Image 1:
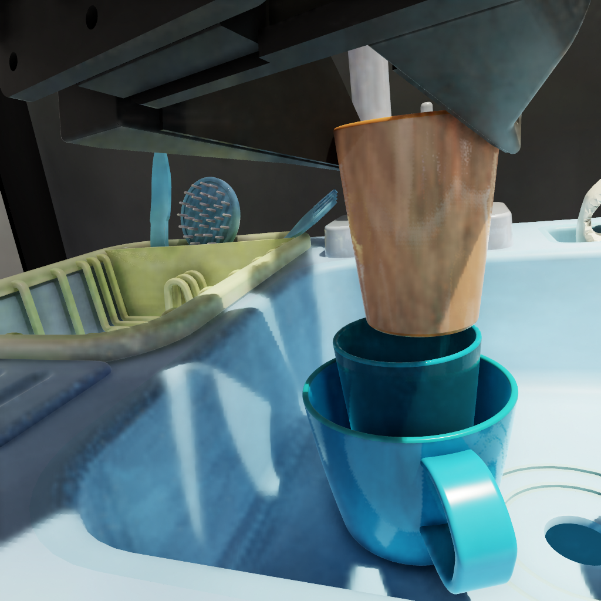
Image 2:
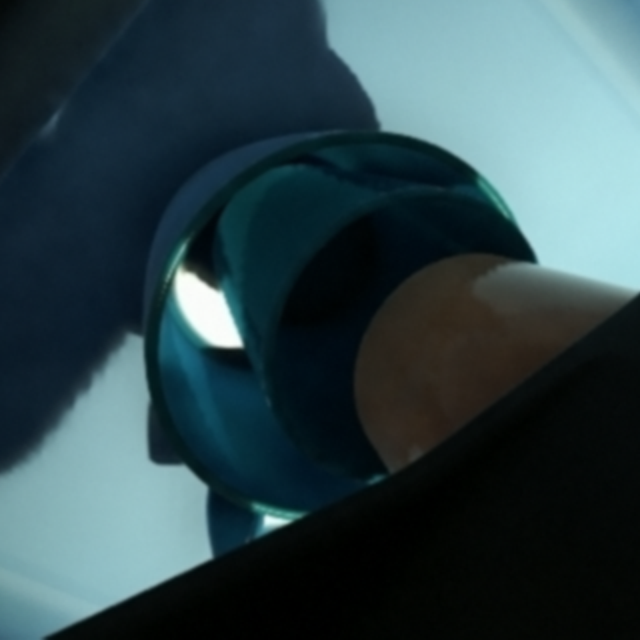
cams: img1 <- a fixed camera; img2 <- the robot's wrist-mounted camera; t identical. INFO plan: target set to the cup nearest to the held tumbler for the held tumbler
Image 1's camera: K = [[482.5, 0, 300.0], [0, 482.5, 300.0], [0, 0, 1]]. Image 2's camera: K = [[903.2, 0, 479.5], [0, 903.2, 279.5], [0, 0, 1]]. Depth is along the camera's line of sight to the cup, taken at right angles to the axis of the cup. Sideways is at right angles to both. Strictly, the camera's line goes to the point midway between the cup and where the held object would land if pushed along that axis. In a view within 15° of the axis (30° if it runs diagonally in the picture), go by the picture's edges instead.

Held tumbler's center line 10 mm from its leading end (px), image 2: (498, 391)
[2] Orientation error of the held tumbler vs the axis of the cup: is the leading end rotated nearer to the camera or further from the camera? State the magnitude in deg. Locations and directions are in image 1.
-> 1 degree nearer
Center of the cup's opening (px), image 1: (404, 333)
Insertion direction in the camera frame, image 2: [-0.47, -0.27, 0.84]
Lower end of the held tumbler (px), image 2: (459, 363)
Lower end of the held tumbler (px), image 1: (420, 319)
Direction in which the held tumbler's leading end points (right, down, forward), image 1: [0.10, 0.96, 0.26]
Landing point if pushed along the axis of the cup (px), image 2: (446, 353)
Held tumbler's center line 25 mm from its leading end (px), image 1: (418, 230)
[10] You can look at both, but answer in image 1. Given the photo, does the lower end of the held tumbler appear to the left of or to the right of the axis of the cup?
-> Right
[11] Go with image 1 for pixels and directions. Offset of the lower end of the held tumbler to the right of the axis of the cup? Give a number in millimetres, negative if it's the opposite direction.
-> +4.7
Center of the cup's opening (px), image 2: (418, 342)
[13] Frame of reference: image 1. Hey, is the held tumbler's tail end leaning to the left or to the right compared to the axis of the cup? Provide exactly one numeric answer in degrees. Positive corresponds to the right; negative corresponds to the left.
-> +1
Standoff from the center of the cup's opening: 3.9 mm
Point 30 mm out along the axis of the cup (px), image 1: (398, 228)
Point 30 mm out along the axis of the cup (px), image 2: (538, 438)
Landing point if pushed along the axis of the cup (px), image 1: (421, 332)
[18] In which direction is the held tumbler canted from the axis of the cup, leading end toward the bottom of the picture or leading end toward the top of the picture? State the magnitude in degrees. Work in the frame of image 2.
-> 1 degree down
